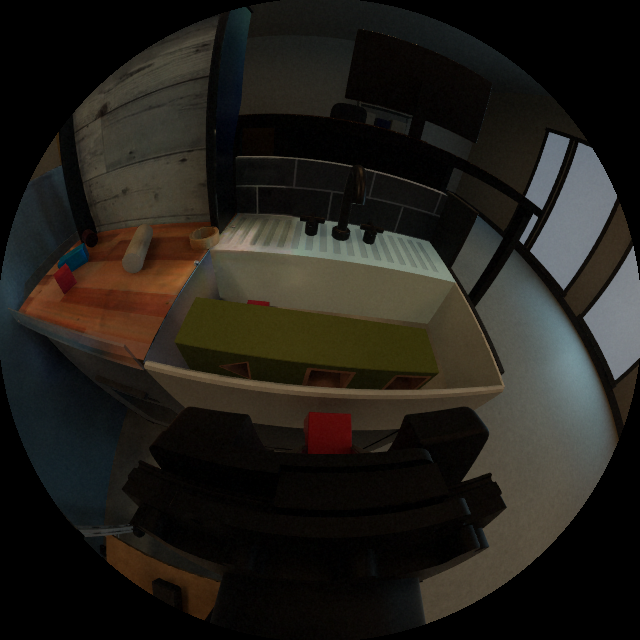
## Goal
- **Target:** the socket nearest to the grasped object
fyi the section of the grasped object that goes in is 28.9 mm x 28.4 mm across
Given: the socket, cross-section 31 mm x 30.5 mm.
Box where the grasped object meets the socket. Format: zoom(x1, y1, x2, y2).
zoom(230, 330, 370, 470)
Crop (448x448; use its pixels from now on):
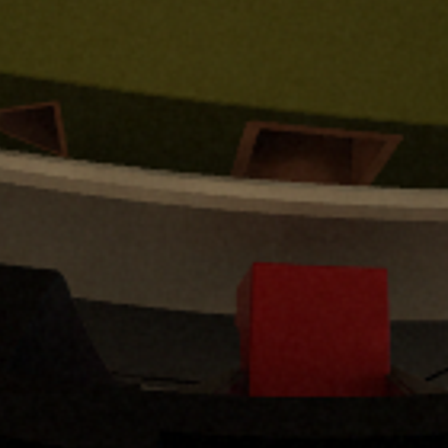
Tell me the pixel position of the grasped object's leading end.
[307, 277]
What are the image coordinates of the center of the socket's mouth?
[310, 162]
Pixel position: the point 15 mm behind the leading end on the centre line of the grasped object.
[307, 342]
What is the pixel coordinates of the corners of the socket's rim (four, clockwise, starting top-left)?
[259, 128], [387, 140], [354, 189], [241, 180]
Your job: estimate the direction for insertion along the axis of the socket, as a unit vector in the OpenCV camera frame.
[0.02, -0.75, 0.66]
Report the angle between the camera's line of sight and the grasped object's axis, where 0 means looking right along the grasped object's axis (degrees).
78
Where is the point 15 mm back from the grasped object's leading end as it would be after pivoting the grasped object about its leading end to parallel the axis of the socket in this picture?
[307, 341]
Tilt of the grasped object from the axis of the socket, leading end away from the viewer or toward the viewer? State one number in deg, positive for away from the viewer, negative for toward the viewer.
-5
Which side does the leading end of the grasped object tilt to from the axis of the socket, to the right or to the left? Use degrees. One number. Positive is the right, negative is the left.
0
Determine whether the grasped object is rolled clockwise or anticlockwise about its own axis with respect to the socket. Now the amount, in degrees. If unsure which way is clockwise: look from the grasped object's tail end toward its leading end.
0 degrees
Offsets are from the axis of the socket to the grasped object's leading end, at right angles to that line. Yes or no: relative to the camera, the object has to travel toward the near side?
No
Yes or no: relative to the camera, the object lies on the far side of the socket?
No
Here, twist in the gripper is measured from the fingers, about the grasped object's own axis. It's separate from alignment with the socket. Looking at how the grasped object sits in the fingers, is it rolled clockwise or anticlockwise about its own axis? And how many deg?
13 degrees clockwise
